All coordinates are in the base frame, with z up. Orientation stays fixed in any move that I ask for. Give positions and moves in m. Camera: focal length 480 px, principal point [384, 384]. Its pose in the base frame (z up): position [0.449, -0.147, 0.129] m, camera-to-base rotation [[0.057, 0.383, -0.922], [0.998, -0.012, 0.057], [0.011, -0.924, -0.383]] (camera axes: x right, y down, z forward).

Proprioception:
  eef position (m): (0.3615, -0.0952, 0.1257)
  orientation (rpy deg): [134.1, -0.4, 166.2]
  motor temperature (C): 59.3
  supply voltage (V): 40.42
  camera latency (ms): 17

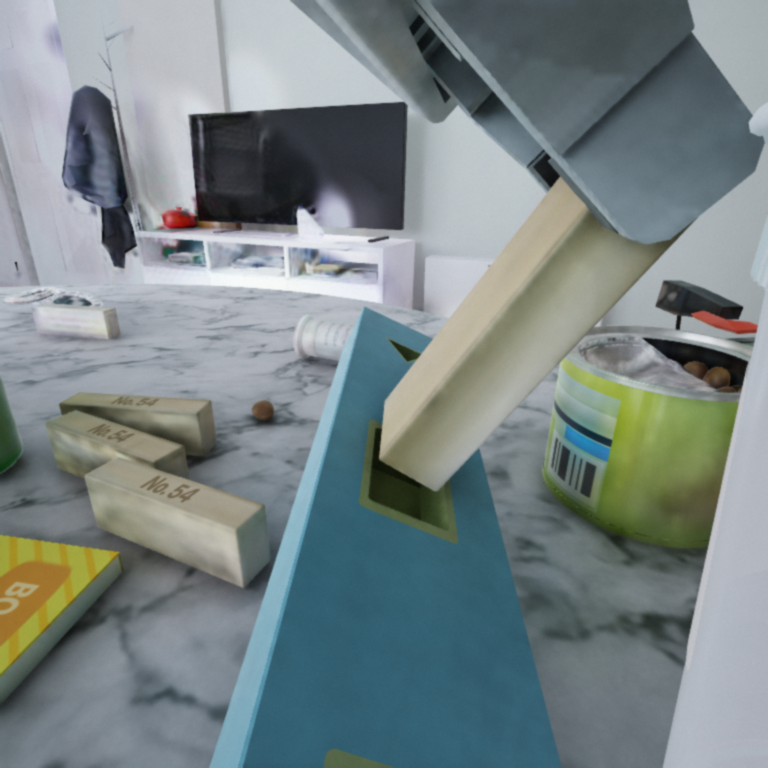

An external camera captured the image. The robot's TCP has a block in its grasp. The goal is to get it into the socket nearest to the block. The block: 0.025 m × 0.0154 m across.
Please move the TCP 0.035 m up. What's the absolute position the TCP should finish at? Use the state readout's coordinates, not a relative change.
(0.3615, -0.0952, 0.1607)

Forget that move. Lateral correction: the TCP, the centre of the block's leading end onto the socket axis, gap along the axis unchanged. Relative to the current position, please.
(0.0088, 0.0002, -0.0009)
